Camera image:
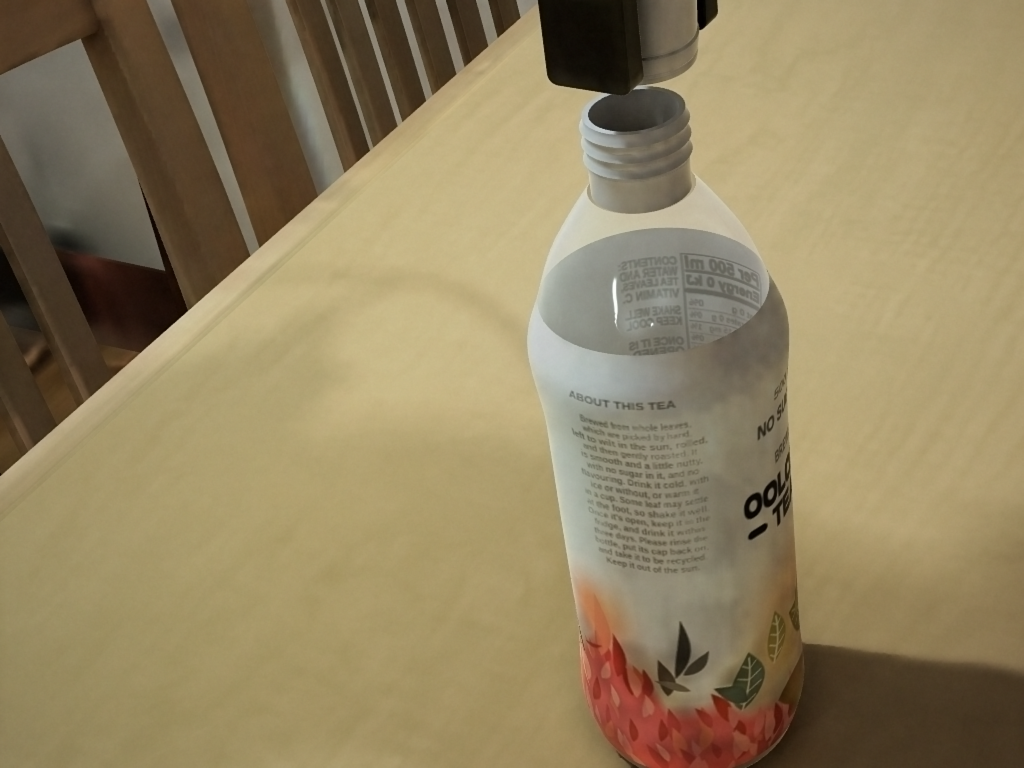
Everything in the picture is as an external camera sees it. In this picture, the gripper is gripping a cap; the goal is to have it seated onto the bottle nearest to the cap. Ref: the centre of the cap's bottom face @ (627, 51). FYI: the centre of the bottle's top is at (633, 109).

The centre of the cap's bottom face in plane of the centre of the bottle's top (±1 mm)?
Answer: No
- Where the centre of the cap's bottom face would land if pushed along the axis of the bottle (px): (633, 110)
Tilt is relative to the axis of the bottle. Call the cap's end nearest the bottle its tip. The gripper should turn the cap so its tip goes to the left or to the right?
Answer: So the tip goes to the right.
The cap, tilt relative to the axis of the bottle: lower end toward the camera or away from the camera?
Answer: Away
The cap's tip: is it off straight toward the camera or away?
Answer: Away, by 4°.
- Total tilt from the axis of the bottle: 8 degrees
